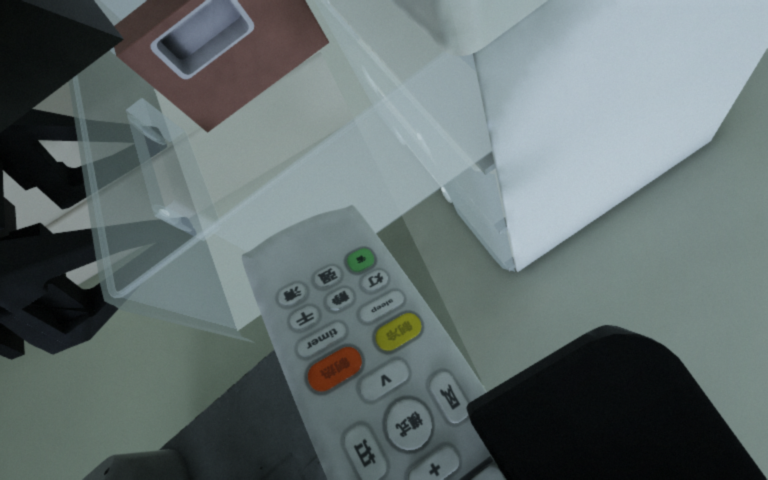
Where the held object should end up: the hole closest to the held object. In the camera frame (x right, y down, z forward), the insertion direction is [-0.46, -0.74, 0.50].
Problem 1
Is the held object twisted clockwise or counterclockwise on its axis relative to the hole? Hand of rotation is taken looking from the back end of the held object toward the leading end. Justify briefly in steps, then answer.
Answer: Across its leading end, its midline runs from [257, 251] to [335, 215]
Matched to the hole, that would run from [263, 255] to [333, 209]
So it's rolled about 24° clockwise
Answer: Clockwise
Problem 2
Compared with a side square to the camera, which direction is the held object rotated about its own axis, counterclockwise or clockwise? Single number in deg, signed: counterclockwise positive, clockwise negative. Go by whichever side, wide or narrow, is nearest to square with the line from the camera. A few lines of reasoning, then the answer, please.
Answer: Across its leading end, its midline runs from [257, 251] to [335, 215]
Square to the camera, that would run from [259, 253] to [335, 213]
So it's rolled about 8° clockwise
Answer: -8
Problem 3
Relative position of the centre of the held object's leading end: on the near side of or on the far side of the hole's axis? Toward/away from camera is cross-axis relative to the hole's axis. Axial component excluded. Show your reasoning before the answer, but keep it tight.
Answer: Leading end at [298, 233], hole at [204, 36]
Gap along the axis ≈ 133.7 mm
Pushed straight in, it lands at [202, 32]
Its miss has a component of 4.1 px to the near side
Scale that way ≈ 2.15 px/mm
Offset = 4.1 / 2.15 = 1.9 mm
Answer: Near side
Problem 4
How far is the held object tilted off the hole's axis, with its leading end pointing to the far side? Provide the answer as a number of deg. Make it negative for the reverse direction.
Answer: -14
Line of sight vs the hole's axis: 27°
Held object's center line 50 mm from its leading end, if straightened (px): [364, 371]
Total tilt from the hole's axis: 14°
